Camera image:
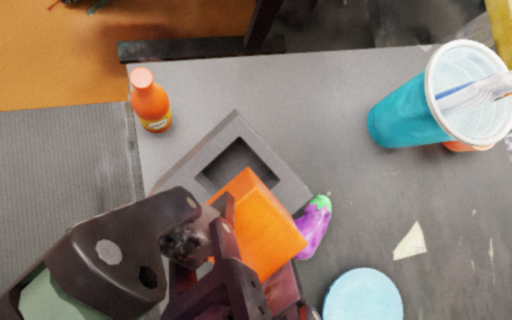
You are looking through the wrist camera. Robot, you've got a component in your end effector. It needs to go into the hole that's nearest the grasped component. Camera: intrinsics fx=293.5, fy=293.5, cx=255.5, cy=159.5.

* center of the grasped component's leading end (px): (244, 211)
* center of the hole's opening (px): (238, 179)
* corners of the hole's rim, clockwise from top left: (193, 178), (239, 135), (281, 180), (237, 219)
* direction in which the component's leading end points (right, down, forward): [-0.12, -0.22, 0.97]
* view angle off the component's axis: 23°
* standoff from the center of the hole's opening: 25.6 mm
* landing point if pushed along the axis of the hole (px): (242, 197)
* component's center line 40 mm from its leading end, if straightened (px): (249, 243)
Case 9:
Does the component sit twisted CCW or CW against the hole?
It sits twisted 2° CW.
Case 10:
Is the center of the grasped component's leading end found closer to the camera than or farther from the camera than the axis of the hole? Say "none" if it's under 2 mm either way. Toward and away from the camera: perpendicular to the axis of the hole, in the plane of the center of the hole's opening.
farther
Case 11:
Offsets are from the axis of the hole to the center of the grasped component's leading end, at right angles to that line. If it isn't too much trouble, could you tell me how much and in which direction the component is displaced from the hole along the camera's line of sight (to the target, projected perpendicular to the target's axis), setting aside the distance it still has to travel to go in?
15.2 mm away from the camera
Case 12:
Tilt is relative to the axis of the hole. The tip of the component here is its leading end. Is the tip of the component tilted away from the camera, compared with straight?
Yes
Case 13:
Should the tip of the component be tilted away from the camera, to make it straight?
No
